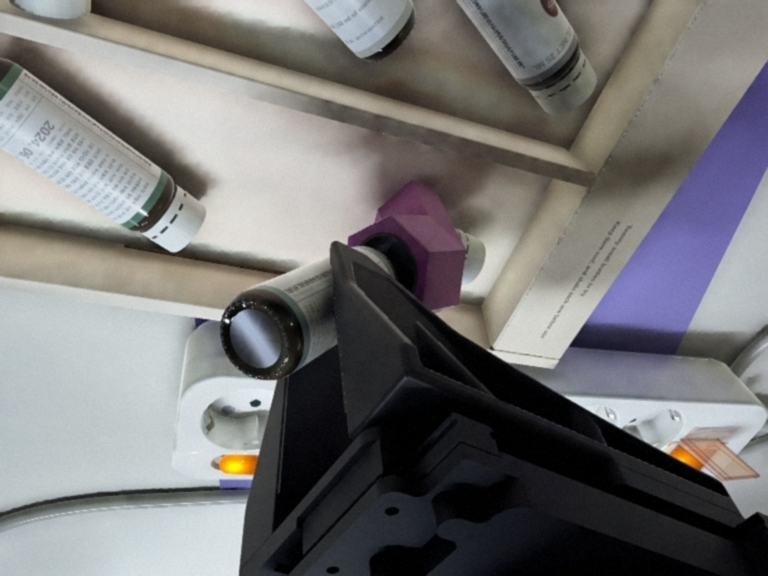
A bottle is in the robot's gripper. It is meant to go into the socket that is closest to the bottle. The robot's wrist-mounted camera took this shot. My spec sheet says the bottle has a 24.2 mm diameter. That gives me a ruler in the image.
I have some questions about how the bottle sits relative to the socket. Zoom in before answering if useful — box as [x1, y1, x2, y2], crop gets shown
[90, 70, 480, 460]
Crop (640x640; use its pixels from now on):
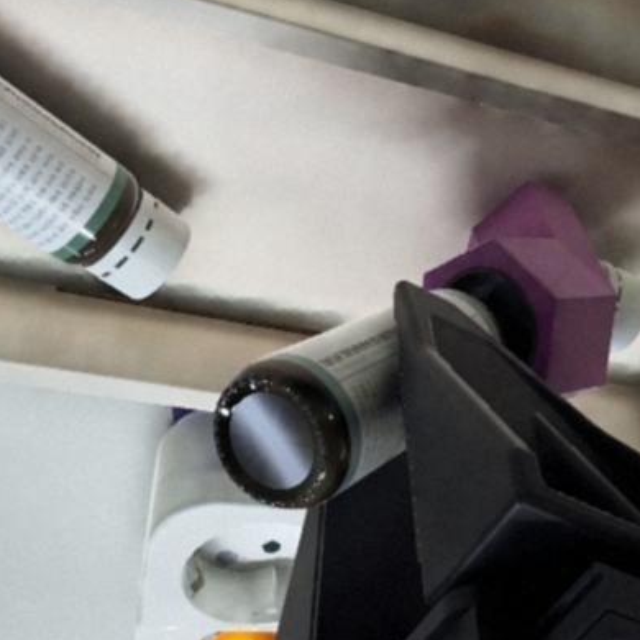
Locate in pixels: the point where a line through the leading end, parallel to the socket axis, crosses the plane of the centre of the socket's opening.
[480, 336]
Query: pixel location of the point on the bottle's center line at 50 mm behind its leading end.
[340, 405]
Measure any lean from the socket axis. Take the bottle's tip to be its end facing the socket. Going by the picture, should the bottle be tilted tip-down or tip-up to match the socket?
tip-down
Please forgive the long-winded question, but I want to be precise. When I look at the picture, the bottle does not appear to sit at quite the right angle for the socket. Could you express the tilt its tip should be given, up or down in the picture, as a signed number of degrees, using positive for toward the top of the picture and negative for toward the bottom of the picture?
-10°
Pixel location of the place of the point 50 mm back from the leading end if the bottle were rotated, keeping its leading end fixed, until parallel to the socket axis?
[293, 355]
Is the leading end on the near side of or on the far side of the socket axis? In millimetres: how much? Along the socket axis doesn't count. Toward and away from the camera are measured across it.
Far side, 0.4 mm
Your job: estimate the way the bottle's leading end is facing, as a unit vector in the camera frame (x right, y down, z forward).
[0.42, -0.24, 0.88]
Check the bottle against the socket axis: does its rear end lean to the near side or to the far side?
Near side
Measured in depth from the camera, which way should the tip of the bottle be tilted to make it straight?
Toward the camera
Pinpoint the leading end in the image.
[469, 337]
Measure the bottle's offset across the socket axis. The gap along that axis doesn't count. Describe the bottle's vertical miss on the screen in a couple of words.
Too far down
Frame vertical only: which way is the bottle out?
Toward the bottom
